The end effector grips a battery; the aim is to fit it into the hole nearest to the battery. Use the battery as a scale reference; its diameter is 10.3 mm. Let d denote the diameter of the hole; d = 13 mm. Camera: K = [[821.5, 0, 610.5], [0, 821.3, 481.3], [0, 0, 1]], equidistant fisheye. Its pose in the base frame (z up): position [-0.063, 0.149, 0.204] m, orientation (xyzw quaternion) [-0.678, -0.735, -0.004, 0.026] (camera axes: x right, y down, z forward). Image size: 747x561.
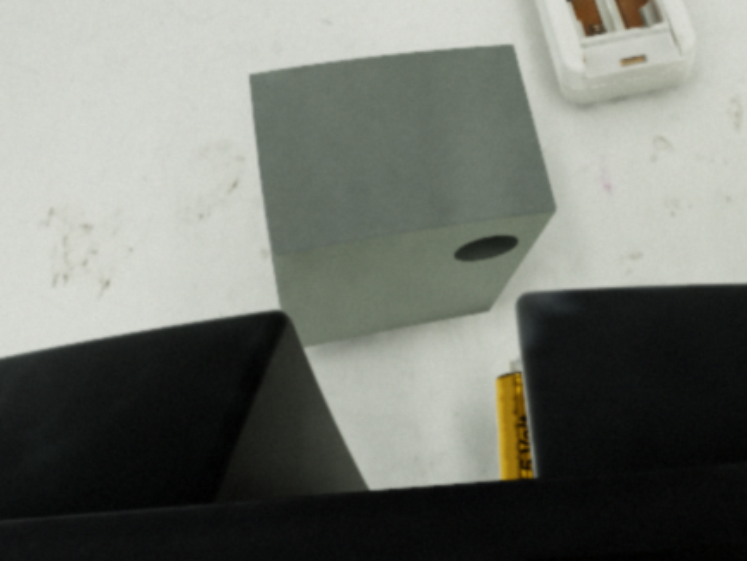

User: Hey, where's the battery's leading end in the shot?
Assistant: [520, 377]
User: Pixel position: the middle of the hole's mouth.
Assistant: [486, 248]
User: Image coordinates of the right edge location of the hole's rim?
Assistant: [518, 240]
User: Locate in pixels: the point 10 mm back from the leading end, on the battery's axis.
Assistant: [523, 427]
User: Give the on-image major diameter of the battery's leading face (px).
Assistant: 53
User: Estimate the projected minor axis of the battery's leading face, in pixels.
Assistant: 13
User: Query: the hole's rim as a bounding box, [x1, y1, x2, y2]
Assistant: [453, 235, 518, 261]
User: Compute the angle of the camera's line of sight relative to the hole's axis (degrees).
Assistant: 71
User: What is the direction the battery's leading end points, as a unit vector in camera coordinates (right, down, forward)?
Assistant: [-0.07, -0.99, 0.11]
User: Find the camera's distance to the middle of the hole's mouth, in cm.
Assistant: 16.4 cm
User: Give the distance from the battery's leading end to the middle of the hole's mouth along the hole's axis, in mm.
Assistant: 26.3
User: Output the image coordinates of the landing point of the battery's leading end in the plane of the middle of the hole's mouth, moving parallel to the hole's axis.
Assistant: [490, 251]
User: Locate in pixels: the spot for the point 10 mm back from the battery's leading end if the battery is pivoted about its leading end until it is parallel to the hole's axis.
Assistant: [533, 426]
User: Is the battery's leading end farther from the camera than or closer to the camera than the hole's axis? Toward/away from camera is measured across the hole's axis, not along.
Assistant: Farther
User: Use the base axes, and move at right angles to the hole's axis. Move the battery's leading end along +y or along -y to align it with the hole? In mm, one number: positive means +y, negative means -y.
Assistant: -0.5
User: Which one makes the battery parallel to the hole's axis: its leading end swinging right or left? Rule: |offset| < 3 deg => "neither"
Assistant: Left
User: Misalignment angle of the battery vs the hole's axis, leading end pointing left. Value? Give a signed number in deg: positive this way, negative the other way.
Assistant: -10
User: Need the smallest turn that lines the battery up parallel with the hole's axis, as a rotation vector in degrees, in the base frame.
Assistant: [-2, 5, 10]
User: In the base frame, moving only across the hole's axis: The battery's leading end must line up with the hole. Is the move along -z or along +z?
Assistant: +z
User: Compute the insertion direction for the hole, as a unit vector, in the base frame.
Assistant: [-0.95, -0.32, 0.00]
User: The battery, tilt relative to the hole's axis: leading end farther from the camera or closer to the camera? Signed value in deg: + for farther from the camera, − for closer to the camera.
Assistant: 5
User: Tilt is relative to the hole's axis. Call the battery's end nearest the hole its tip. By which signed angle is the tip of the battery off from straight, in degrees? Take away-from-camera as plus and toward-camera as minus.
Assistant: +5°
